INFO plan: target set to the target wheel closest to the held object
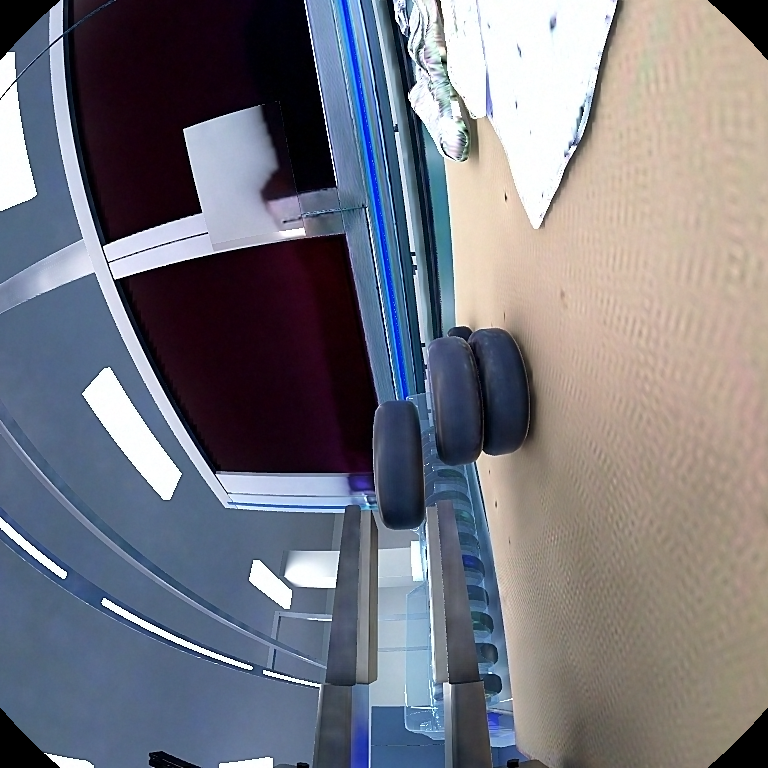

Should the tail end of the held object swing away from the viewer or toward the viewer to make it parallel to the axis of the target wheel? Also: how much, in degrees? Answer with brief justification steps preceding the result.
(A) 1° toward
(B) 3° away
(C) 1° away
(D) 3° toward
If it were straight, the held object would be seen about 91° from end-on
It's seen about 88° from end-on
Its tail end leans 91 - 88 = 3° toward the viewer, so its leading end points away from the viewer
=> B

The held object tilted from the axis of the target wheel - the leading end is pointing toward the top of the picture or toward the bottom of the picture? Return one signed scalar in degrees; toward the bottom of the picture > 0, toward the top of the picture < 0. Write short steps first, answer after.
Leading end at [421, 463]
10 mm back along its center line: [392, 465]
If it were straight, that would be at [392, 466]
The difference has a component of 1.1 px toward the top of the picture
At about 2.92 px/mm, that's 1.1 / 2.92 = 0.4 mm
Its tail end leans asin(0.4 / 10) = 2° that way, so its leading end points toward the bottom of the picture
=> 2
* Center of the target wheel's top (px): [431, 403]
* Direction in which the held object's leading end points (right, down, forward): [1.00, -0.07, -0.06]
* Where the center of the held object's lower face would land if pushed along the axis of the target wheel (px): [438, 461]
